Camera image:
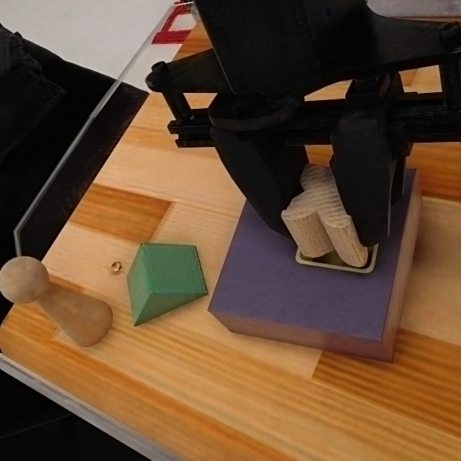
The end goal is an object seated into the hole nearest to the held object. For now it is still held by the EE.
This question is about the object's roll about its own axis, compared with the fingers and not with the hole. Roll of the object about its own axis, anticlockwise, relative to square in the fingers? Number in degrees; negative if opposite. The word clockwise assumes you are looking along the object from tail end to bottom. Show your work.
Across its bottom, its midline runs from [311, 229] to [375, 237]
Square in the fingers, that would run from [311, 231] to [375, 236]
So it's rolled about 3° clockwise
Answer: -3

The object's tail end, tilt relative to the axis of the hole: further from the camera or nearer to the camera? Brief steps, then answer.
If it were straight, the object would be seen about 33° from end-on
It's seen about 38° from end-on
Its tail end leans 38 - 33 = 5° further from the camera, so its bottom points nearer to the camera
Answer: Further

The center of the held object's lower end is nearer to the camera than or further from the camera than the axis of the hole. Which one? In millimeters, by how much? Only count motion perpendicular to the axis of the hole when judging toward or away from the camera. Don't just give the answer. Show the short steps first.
Bottom at [342, 233], hole at [340, 232]
Gap along the axis ≈ 8.2 mm
Pushed straight in, it lands at [347, 244]
Its miss has a component of 13.0 px nearer to the camera
Scale that way ≈ 2.19 px/mm
Offset = 13.0 / 2.19 = 5.9 mm
Answer: Nearer, 5.9 mm

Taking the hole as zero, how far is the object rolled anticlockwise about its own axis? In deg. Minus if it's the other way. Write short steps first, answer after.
Across its bottom, its midline runs from [311, 229] to [375, 237]
Matched to the hole, that would run from [310, 231] to [375, 235]
So it's rolled about 5° clockwise
Answer: -5

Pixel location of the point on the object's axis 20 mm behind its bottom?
[327, 201]

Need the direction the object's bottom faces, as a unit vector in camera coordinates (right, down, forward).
[0.41, 0.56, 0.72]

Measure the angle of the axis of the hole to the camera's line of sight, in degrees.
33°

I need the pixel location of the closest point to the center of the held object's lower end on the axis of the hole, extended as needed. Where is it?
[335, 222]

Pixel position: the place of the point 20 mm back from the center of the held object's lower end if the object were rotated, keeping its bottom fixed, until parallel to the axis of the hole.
[329, 204]

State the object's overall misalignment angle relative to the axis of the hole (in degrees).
5°
